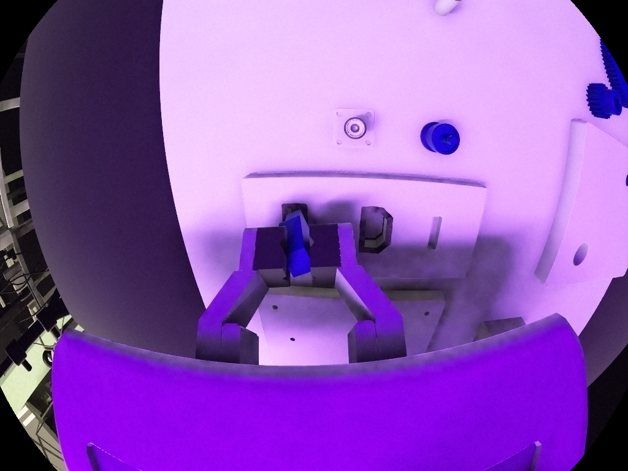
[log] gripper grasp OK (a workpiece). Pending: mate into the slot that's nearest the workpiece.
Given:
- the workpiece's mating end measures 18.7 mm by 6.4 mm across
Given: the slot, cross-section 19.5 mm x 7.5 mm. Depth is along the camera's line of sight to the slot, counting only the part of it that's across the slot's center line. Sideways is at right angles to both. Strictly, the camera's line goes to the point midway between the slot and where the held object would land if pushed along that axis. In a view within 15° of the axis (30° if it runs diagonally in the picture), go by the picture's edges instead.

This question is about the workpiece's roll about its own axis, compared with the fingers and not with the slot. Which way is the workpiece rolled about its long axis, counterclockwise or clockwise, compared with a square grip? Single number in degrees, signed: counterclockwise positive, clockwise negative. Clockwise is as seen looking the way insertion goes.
+21
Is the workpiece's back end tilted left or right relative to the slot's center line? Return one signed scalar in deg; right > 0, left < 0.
+7
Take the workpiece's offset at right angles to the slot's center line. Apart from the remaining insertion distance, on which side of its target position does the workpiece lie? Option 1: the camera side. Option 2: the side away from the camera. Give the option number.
1
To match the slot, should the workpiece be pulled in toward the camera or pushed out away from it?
Pushed out
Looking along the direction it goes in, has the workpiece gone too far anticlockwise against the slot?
Yes
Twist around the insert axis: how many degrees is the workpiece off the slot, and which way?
22°, counterclockwise
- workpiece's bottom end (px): x=302, y=229
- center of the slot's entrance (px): x=295, y=227
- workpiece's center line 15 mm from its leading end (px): x=300, y=246
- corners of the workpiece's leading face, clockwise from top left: x=286, y=214, x=300, y=209, x=317, y=244, x=304, y=249
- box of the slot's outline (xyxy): [286, 208, 304, 246]
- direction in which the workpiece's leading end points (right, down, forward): [0.00, -0.45, 0.89]
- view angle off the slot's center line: 27°
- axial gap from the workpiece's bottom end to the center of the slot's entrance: 4.2 mm
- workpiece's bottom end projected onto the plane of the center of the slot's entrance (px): x=303, y=226
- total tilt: 7°
